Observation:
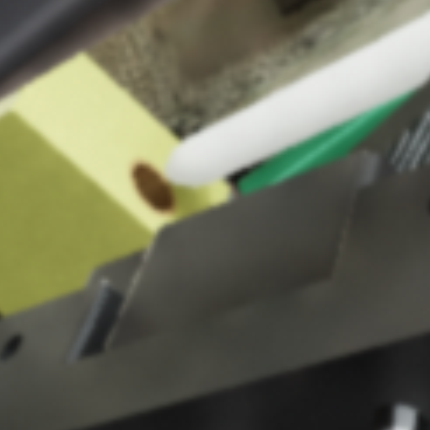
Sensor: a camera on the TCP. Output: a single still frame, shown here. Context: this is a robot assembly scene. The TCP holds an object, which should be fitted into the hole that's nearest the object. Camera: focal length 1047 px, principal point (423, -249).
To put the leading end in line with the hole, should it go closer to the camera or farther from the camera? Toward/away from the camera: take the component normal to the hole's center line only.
Farther
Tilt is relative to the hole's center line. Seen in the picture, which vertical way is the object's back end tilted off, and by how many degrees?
Down, 4°
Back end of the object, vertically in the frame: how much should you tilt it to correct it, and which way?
4°, up
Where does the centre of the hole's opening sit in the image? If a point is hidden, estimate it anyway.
(152, 187)
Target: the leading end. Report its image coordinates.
(170, 174)
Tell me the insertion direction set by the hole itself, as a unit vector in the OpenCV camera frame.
[-0.76, 0.55, 0.33]
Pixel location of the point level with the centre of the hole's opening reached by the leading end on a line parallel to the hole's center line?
(146, 189)
